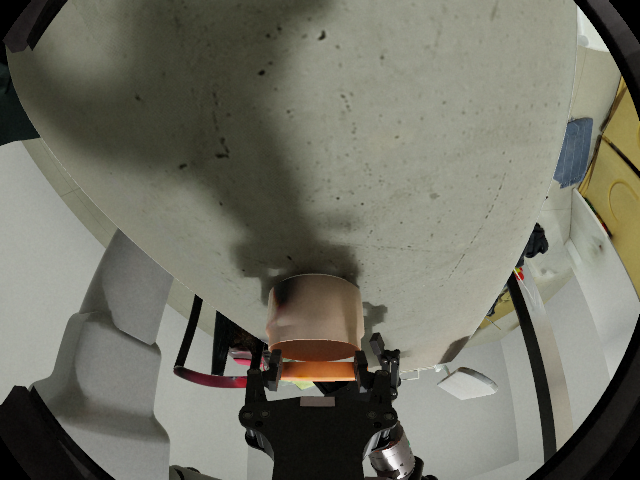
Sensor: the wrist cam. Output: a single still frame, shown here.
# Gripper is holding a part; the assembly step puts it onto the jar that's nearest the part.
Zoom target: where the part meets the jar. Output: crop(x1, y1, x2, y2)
crop(200, 260, 390, 450)
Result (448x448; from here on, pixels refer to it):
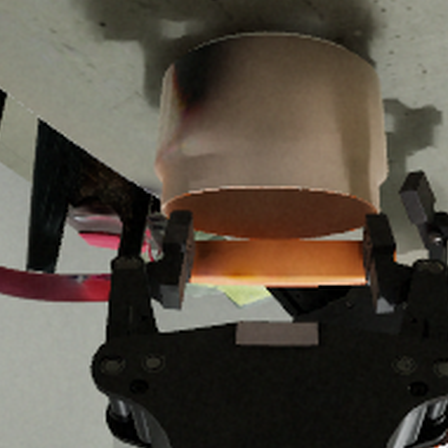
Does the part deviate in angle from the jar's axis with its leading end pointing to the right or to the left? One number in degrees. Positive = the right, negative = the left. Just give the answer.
0
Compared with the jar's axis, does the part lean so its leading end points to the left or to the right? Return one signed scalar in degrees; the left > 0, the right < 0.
0
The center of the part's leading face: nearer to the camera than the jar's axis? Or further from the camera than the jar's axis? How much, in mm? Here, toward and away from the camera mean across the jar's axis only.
Hard to tell from this view: probably between 5.0 mm further and 21.0 mm further. A closer look or another angle would help.
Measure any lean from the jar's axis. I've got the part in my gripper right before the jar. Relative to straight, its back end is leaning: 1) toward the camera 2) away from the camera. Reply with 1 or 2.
2
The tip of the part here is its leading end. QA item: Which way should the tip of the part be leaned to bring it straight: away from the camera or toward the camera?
The tip should be leaned 7° away from the camera.
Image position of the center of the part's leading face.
(280, 249)
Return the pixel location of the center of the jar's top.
(270, 217)
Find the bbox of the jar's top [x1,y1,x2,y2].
[160, 185, 379, 240]
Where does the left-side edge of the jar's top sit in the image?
(161, 213)
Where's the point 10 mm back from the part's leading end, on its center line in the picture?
(280, 274)
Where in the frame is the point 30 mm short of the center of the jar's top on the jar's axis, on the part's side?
(269, 293)
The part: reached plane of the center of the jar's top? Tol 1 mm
no
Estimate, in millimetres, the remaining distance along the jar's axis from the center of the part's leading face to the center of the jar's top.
10.2 mm
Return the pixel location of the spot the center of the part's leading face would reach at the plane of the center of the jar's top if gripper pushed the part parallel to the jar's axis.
(280, 225)
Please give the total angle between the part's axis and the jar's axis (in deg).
7
